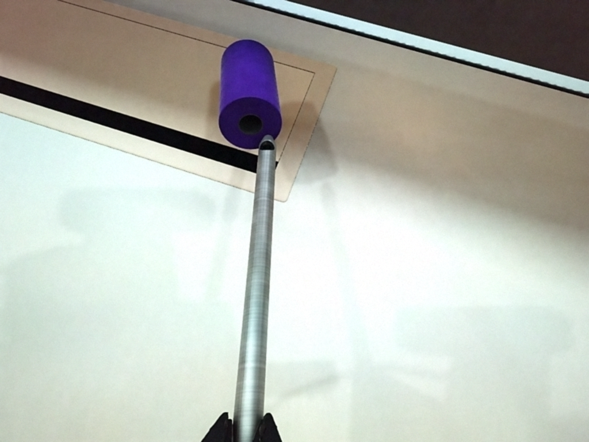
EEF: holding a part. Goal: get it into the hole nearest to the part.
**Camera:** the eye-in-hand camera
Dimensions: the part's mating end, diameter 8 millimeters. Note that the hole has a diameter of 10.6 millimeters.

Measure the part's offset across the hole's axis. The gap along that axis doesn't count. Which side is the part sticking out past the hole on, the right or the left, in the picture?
right
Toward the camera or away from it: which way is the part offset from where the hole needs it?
Away
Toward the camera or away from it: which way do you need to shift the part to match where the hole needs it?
Toward
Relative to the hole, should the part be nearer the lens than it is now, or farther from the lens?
Nearer
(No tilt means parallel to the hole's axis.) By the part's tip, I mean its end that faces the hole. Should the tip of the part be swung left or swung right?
It should be swung left.
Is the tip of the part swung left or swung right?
It's swung right.
